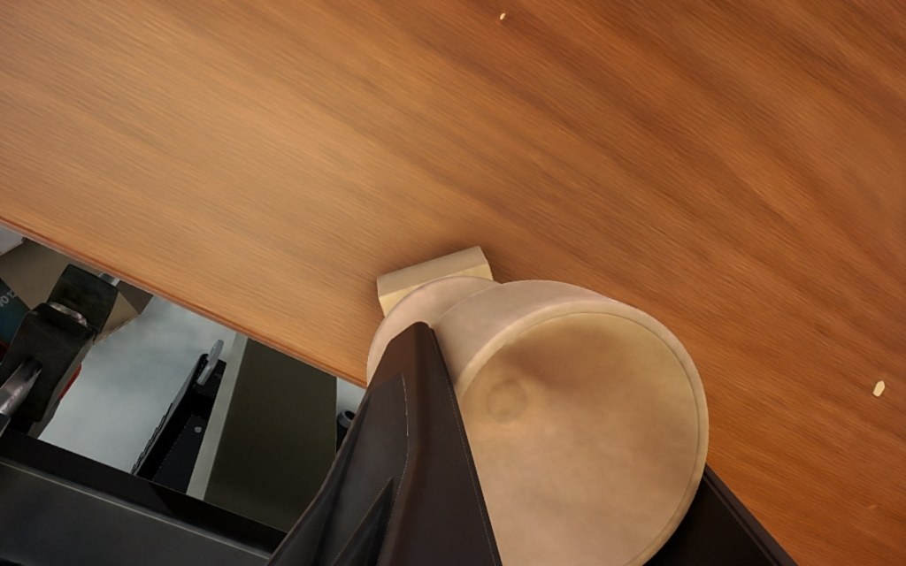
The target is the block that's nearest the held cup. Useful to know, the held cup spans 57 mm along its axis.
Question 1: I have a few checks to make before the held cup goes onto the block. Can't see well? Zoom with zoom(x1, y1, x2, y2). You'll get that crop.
zoom(250, 6, 810, 566)
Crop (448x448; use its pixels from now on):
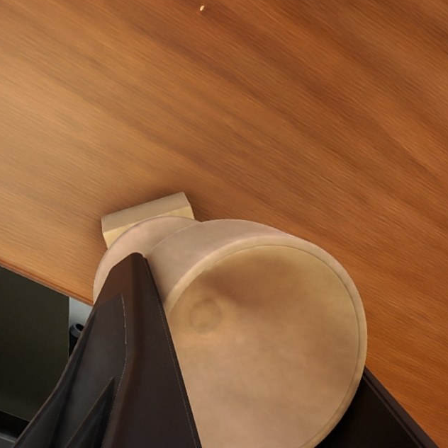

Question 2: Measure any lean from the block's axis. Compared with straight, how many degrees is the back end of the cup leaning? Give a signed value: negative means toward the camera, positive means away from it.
-10°

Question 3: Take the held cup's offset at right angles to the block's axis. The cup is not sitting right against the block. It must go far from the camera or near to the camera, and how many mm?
Far from the camera, by 2.9 mm.

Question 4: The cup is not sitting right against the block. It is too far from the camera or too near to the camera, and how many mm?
Too near to the camera, by 2.9 mm.
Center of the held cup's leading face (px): (165, 288)
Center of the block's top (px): (158, 258)
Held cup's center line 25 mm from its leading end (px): (199, 312)
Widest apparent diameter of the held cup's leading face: 149 px
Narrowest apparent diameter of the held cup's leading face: 136 px
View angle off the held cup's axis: 23°
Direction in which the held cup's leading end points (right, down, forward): [-0.32, -0.12, 0.94]
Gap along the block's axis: 25.5 mm
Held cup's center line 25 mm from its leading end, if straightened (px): (179, 336)
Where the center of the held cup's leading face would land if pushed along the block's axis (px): (154, 251)
